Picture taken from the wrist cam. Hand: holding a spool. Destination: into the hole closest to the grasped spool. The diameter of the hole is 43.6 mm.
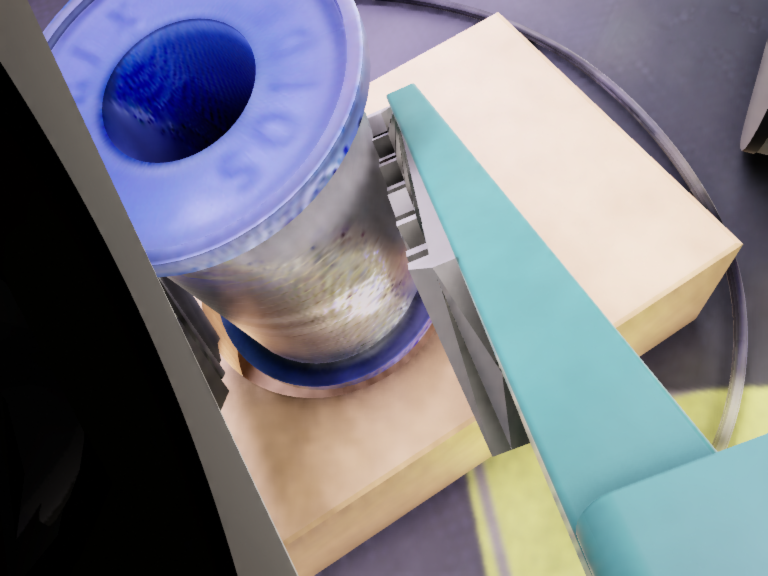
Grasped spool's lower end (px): (332, 273)
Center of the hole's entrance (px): (324, 277)
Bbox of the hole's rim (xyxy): [202, 173, 451, 397]
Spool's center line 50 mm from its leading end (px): (185, 97)
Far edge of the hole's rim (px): (291, 181)
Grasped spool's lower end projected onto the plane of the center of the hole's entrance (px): (336, 285)

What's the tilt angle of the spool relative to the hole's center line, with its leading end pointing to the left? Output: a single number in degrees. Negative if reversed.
-10

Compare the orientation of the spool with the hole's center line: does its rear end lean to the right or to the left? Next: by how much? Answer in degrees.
Left, 10°

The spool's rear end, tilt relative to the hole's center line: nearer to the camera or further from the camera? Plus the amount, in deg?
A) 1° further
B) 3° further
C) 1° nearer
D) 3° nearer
D

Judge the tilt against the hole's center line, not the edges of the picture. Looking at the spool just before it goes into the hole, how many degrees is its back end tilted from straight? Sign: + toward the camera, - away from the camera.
+3°

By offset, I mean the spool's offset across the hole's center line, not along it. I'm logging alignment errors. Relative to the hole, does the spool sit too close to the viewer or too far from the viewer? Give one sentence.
It sits too close to the viewer.

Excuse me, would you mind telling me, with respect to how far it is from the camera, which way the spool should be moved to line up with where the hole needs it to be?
Farther from the camera

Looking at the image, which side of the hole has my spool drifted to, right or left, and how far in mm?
Right, 1 mm

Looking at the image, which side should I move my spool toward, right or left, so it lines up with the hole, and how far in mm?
Left, 1 mm
